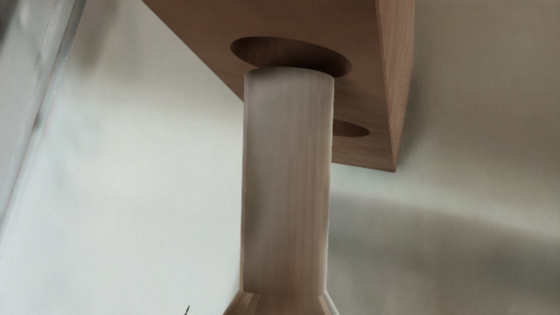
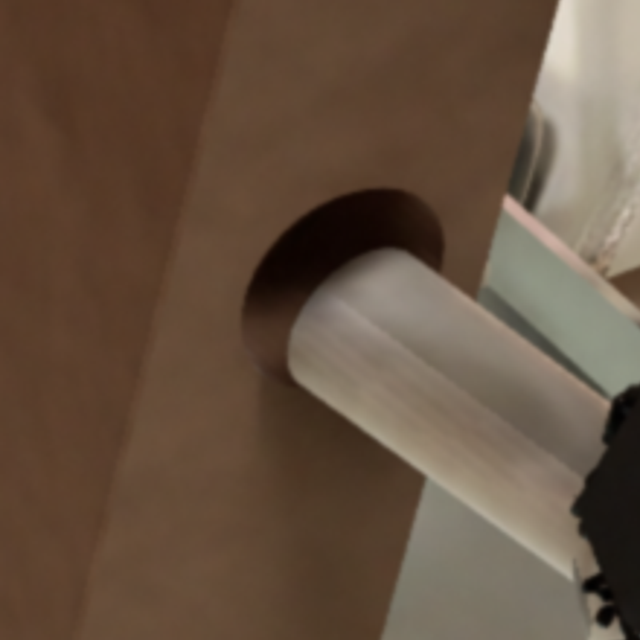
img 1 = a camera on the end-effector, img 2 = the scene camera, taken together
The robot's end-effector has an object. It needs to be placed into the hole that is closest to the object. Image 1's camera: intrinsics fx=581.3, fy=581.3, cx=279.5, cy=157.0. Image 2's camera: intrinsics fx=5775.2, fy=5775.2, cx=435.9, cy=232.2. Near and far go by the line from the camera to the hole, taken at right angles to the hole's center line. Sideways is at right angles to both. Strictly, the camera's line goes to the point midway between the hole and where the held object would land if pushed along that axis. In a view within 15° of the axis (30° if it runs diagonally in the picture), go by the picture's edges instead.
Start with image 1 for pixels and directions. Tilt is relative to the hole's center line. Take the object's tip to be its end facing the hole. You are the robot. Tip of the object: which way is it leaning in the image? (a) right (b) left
b
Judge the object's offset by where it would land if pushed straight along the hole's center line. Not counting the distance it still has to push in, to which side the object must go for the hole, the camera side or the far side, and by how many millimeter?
To the camera side, 2 mm.
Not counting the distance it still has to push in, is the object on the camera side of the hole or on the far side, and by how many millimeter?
On the far side, 2 mm.
